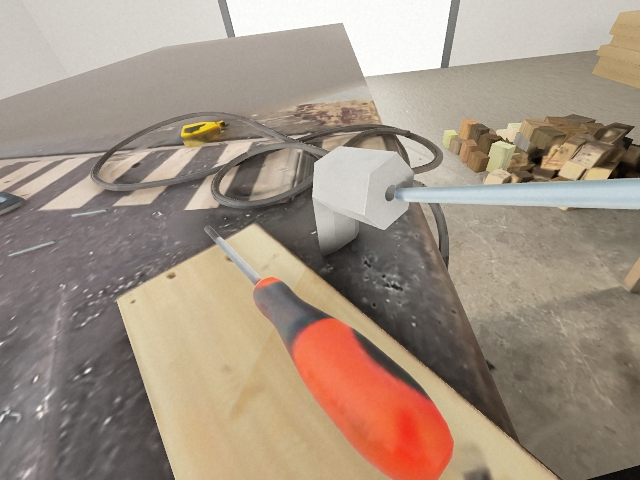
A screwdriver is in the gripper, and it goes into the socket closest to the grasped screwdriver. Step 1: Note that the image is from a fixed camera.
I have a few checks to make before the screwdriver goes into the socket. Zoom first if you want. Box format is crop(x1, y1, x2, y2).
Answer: crop(350, 160, 450, 260)
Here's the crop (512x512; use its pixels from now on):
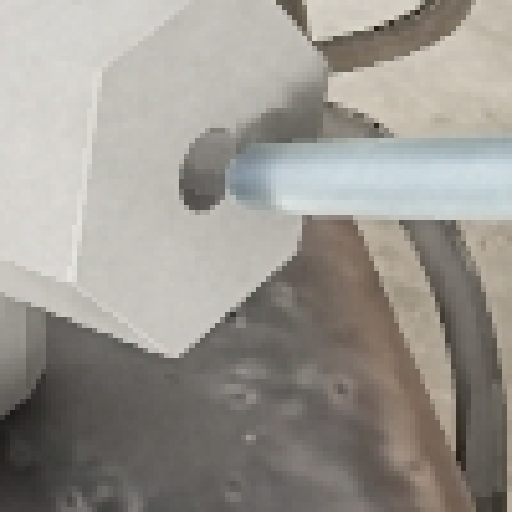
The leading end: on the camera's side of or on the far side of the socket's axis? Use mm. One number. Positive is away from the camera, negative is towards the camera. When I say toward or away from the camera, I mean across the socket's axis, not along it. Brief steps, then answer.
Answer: Leading end at (247, 179), socket at (208, 169)
Gap along the axis ≈ 3.3 mm
Pushed straight in, it lands at (221, 172)
Its miss has a component of 12.6 px away from the camera
Scale that way ≈ 6.18 px/mm
Offset = 12.6 / 6.18 = 2.0 mm
Final answer: 2.0
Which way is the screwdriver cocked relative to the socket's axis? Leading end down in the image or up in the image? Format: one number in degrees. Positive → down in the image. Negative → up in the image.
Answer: 10
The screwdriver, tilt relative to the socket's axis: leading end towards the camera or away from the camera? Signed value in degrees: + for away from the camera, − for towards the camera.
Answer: 14
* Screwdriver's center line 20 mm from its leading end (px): (404, 175)
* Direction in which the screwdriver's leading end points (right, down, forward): [-0.42, -0.13, 0.90]
